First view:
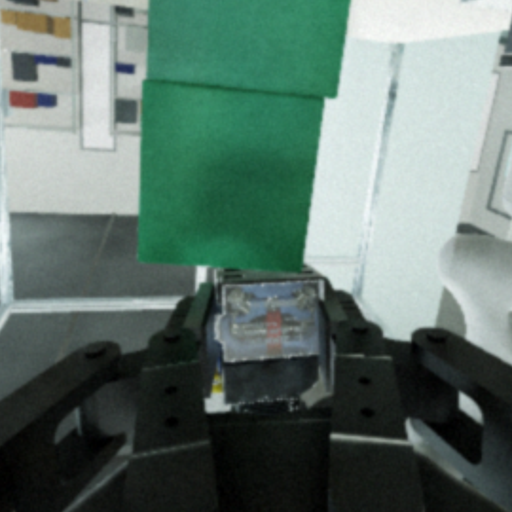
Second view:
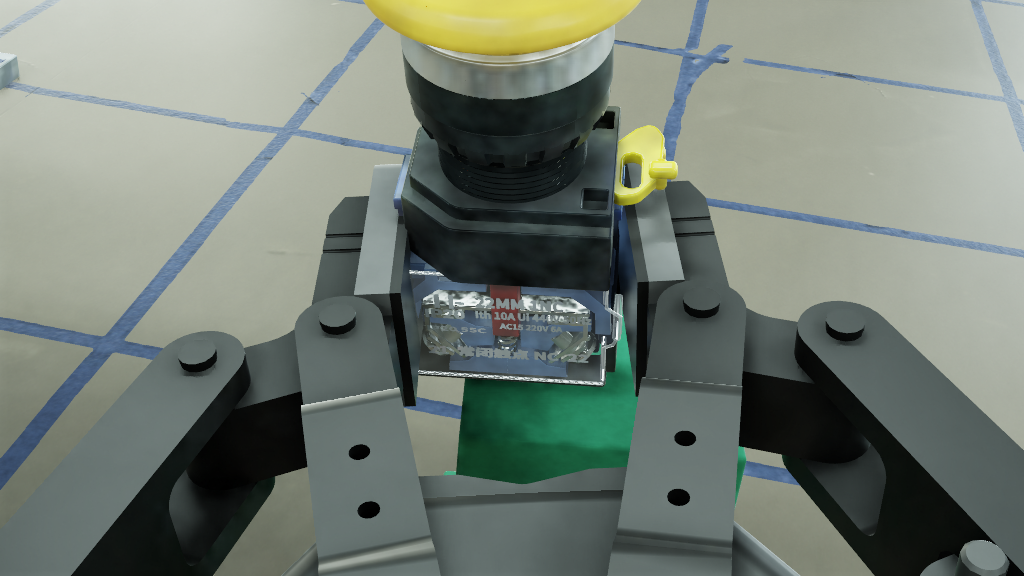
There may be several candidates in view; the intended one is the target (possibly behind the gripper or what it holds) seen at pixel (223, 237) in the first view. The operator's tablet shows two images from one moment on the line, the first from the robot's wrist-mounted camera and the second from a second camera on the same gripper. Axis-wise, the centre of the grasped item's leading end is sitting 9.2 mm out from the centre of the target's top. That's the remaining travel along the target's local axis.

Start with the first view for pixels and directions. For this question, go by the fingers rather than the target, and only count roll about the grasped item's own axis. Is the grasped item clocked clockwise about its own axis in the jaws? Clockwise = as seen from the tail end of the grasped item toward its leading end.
yes
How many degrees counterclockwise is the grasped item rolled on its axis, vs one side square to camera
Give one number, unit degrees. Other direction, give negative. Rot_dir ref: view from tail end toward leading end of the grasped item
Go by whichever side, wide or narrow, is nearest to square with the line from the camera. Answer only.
-8
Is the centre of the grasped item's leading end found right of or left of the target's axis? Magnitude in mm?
15.8 mm right
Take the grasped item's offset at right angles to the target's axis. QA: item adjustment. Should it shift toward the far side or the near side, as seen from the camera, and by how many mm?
Far side, 3.7 mm
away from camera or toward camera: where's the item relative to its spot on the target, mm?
toward camera, 3.7 mm
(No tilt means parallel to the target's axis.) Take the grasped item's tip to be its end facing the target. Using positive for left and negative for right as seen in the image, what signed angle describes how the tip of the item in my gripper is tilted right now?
7°
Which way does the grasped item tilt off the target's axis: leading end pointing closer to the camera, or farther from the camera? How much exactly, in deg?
14 degrees farther
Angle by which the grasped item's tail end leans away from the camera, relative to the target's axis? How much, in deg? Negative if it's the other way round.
-14
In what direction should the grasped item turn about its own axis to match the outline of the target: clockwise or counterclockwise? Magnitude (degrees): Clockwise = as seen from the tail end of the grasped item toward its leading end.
4 degrees counterclockwise
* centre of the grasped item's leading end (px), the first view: (267, 271)
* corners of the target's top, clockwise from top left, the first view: (165, 210), (285, 219), (303, 274), (135, 263)
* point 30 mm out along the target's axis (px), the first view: (217, 315)
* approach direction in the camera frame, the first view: [0.10, -0.96, -0.25]
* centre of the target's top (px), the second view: (599, 358)
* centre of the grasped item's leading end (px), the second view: (516, 323)
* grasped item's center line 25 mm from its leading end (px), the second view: (511, 216)
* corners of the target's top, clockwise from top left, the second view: (474, 274), (716, 295), (749, 460), (457, 436)
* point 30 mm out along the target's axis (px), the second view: (621, 212)
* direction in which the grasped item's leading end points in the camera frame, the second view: [0.03, 0.69, 0.73]
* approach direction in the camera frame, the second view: [-0.08, 0.84, 0.54]
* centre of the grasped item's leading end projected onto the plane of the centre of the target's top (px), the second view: (511, 366)
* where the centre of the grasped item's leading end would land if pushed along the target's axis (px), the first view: (270, 245)
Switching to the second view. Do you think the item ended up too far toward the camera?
Yes
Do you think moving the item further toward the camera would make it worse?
Yes
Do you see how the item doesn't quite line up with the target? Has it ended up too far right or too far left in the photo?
It's ended up too far left.
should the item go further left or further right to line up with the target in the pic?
further right
